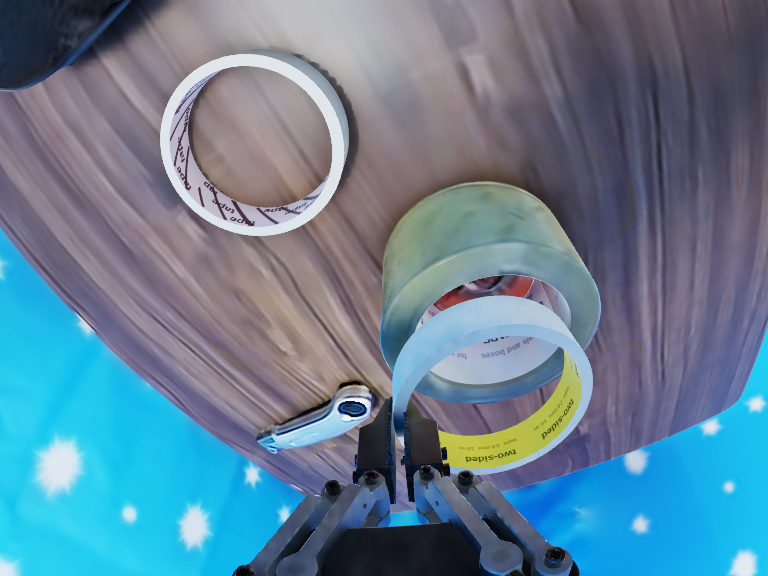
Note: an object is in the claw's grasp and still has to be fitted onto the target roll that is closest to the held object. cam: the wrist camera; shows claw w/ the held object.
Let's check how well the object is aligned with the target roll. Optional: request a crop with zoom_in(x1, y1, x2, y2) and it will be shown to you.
zoom_in(298, 30, 768, 500)
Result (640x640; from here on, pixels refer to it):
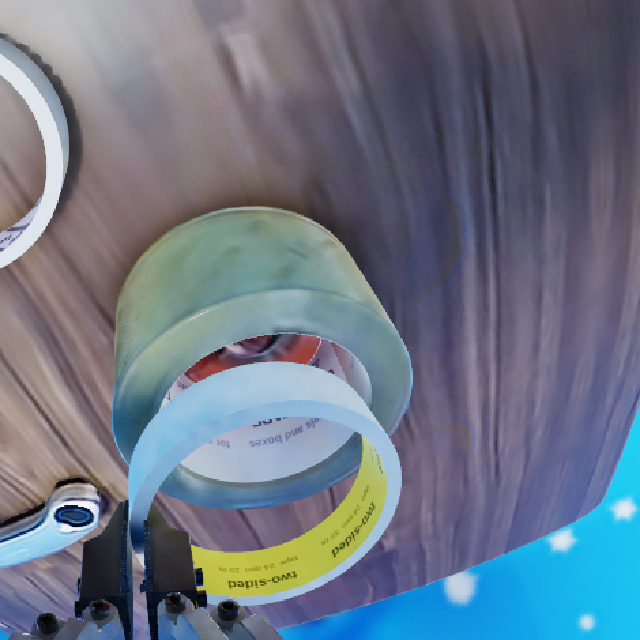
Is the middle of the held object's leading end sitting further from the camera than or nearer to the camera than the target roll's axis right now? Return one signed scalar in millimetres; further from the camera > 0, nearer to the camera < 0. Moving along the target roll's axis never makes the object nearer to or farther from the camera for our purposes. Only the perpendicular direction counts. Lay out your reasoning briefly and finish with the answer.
Leading end at [257, 475], target roll at [267, 423]
Gap along the axis ≈ 14.4 mm
Pushed straight on, it lands at [251, 446]
Its miss has a component of 18.7 px further from the camera
Scale that way ≈ 1.71 px/mm
Offset = 18.7 / 1.71 = 10.9 mm
Final answer: 10.9
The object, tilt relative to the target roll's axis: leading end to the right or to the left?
Left
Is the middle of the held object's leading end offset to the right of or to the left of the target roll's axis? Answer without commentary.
Left
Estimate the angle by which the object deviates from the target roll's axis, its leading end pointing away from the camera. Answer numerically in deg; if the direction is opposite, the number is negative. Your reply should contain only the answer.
12
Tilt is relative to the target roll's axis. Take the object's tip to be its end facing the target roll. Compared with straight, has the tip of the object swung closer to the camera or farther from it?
farther
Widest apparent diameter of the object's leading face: 254 px
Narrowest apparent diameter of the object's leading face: 190 px
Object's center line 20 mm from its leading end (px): [268, 512]
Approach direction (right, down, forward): [0.02, -0.63, 0.77]
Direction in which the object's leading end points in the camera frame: [0.00, -0.44, 0.90]
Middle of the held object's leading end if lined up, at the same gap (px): [274, 453]
